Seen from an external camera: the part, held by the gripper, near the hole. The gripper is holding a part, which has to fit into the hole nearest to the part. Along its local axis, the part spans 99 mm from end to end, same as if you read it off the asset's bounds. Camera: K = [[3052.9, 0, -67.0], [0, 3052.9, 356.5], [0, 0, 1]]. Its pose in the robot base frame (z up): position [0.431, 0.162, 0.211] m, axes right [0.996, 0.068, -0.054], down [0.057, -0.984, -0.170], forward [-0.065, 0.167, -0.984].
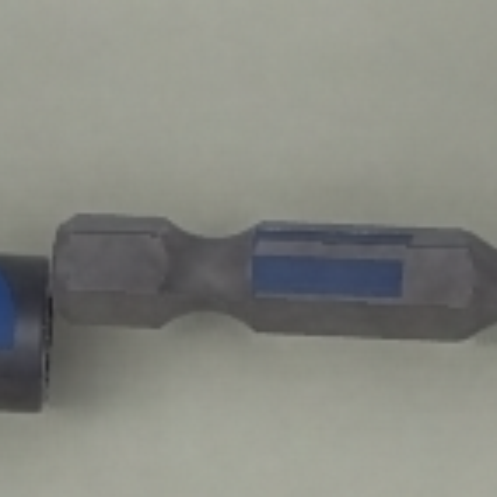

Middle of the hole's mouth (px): (49, 334)
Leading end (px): (55, 268)
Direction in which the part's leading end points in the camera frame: [-0.99, -0.05, 0.13]
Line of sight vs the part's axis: 85 degrees

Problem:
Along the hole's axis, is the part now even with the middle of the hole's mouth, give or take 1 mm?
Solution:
Yes
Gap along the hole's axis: 0.4 mm
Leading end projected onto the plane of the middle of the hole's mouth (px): (50, 267)

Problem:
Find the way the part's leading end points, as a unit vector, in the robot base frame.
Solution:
[-1.00, 0.00, -0.07]

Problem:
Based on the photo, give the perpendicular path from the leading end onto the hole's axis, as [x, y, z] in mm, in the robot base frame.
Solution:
[0.0, -3.0, -7.2]

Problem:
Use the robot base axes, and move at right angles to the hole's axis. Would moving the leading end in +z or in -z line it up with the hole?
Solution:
-z

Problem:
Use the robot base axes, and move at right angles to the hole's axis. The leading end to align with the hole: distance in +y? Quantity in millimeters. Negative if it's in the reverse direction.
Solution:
-3.0

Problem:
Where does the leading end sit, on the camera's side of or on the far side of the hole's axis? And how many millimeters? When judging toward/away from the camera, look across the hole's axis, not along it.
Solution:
Hard to tell from this view: probably between 13.0 mm to the camera's side and 16.0 mm to the far side. I'd look again from closer, or from another side.

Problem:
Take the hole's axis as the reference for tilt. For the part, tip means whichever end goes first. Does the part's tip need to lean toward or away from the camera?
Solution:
It needs to lean toward the camera.

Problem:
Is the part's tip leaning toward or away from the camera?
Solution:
It's leaning away from the camera.
